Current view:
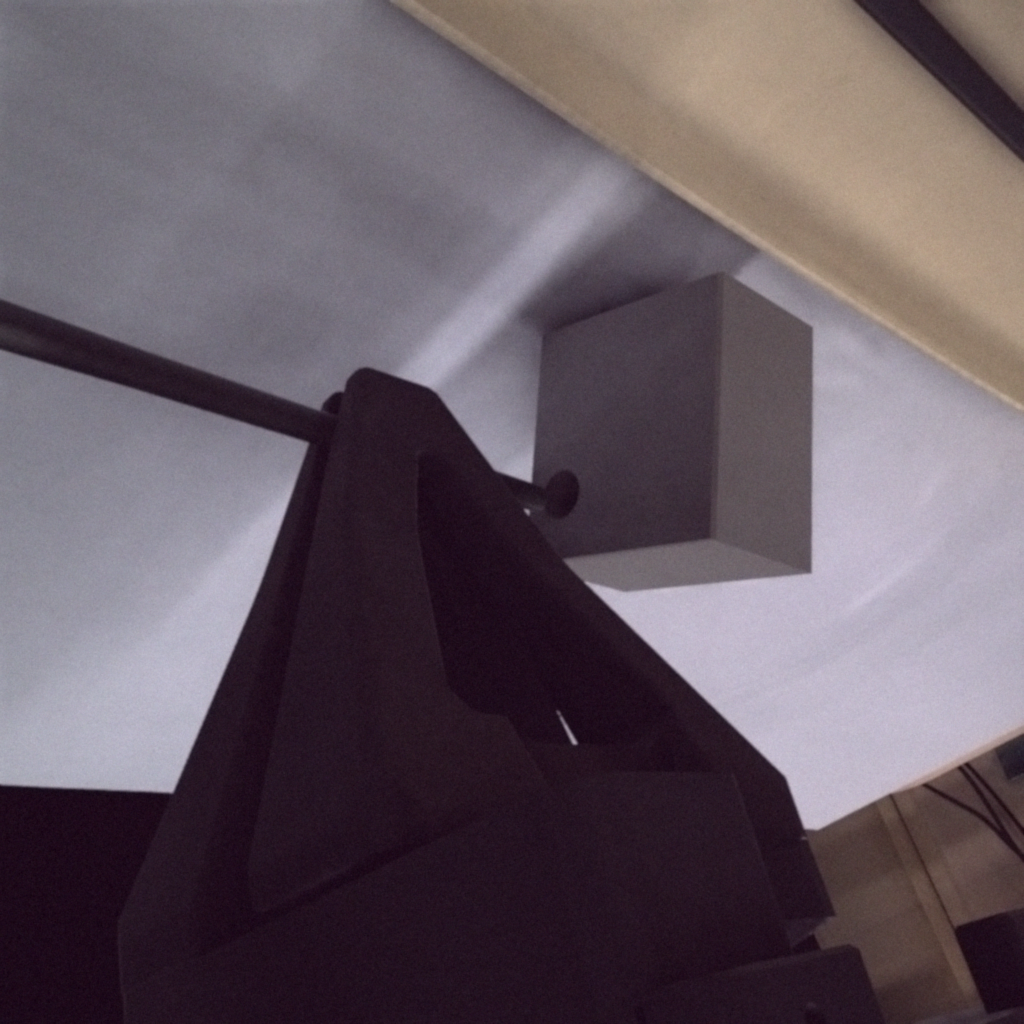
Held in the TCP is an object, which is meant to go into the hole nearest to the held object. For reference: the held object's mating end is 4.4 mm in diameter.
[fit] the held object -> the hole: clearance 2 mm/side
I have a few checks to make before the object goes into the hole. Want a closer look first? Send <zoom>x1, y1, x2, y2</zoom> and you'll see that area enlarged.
<zoom>500, 420, 640, 560</zoom>
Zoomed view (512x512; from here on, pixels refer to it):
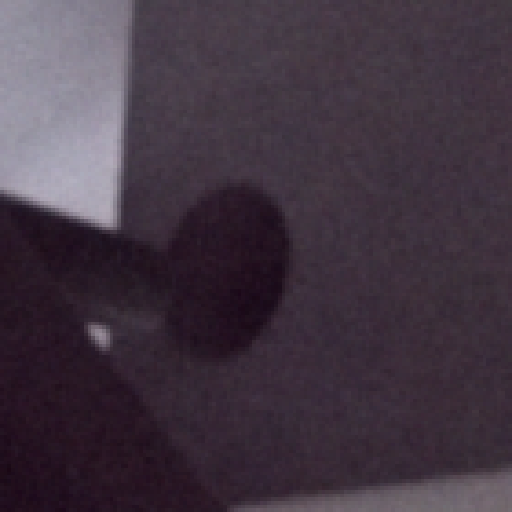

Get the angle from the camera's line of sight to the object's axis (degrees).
48

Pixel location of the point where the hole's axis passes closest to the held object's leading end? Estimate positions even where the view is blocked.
[139, 245]

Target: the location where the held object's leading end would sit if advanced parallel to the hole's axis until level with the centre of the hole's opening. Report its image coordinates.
[232, 320]

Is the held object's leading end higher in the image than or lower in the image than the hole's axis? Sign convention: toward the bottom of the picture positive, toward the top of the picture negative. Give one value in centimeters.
0.19

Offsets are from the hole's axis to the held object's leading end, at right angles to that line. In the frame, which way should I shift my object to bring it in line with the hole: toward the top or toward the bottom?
top

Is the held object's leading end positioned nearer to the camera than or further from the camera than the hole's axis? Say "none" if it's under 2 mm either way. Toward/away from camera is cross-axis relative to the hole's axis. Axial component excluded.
none

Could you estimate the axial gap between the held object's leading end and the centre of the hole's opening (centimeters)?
0.54

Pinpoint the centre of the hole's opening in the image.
[223, 273]

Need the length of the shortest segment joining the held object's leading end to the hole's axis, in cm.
0.25
